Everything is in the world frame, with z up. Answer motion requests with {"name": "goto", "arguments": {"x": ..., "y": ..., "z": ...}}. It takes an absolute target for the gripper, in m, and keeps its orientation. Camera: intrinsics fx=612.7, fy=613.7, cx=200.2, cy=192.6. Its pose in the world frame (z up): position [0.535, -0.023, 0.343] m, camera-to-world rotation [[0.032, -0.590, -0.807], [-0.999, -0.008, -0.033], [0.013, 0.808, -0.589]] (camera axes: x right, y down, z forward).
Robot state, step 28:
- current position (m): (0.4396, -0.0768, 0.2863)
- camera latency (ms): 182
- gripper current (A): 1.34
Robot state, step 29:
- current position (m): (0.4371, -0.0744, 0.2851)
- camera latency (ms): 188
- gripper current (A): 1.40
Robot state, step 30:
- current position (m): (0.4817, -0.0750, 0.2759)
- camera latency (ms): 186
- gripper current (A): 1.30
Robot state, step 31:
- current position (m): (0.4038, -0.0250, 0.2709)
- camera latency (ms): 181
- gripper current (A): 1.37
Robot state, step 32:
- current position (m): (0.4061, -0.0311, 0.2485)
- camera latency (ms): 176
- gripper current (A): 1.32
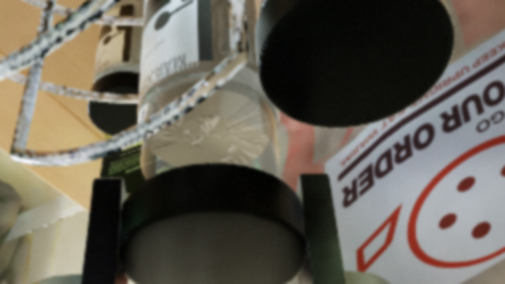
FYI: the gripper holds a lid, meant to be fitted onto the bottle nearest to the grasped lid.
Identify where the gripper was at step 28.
(0.4396, -0.0768, 0.2863)
